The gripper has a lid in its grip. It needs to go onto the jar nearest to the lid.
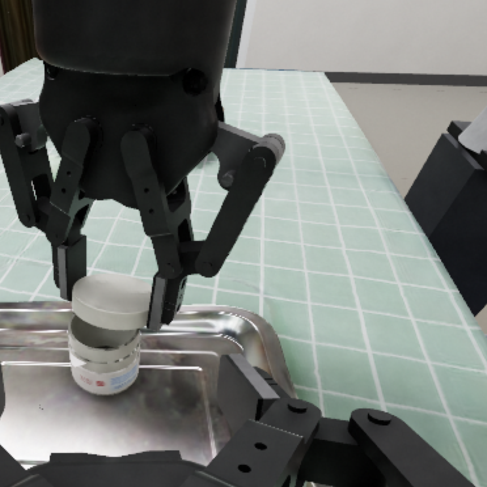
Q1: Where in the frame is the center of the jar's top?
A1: [103, 324]

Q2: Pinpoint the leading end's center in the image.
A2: [114, 307]

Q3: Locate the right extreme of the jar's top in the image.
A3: [140, 323]

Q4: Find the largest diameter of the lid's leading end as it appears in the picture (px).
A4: 85

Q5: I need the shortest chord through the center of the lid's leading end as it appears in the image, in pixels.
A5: 41

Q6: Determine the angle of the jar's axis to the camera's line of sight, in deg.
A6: 46

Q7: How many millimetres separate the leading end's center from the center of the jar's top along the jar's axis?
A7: 10.3 mm

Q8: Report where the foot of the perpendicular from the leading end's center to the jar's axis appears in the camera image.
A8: [103, 312]

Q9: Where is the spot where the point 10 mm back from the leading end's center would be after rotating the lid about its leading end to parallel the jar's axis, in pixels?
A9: [114, 295]

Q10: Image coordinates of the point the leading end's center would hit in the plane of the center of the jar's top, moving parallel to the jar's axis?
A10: [114, 319]

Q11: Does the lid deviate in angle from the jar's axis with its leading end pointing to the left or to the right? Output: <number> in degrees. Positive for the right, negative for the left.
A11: -7

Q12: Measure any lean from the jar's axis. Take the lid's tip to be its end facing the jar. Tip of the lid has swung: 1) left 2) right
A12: 1

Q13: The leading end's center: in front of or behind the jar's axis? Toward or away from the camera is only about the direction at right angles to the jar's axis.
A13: Behind

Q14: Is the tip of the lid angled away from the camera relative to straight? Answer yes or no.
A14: no

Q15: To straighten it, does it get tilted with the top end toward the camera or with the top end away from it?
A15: Top toward

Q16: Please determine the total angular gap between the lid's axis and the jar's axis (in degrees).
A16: 14

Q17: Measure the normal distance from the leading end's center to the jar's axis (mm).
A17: 8.0
